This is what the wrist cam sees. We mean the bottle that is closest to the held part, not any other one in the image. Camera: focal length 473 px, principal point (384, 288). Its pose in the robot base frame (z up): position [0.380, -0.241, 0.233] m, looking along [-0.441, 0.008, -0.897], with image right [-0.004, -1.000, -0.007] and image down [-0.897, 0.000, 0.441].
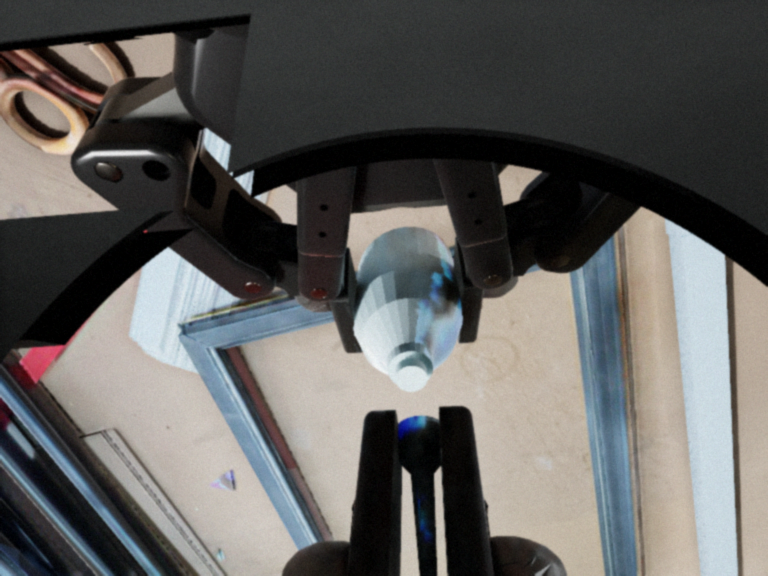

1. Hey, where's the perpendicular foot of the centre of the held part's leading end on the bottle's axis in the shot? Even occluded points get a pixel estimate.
(416, 447)
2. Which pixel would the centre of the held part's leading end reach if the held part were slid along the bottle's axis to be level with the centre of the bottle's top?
(414, 367)
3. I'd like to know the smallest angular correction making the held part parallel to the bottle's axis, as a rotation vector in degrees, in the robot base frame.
[0, 8, 0]
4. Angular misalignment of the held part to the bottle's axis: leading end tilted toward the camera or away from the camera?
toward
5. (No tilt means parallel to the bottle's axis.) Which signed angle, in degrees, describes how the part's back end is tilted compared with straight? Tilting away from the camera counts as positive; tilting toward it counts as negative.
+8°
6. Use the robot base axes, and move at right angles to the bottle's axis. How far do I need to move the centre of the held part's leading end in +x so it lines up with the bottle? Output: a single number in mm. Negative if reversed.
-3.9
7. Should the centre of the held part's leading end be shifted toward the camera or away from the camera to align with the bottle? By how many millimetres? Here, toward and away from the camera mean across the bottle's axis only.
away, 3.8 mm
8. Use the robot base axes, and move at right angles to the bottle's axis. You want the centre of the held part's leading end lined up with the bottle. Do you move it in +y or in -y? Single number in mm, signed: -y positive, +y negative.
-0.7
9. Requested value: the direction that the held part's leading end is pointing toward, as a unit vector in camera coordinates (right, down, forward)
[0.01, -0.56, 0.83]
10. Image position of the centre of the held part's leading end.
(419, 435)
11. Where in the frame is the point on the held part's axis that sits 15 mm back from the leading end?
(424, 496)
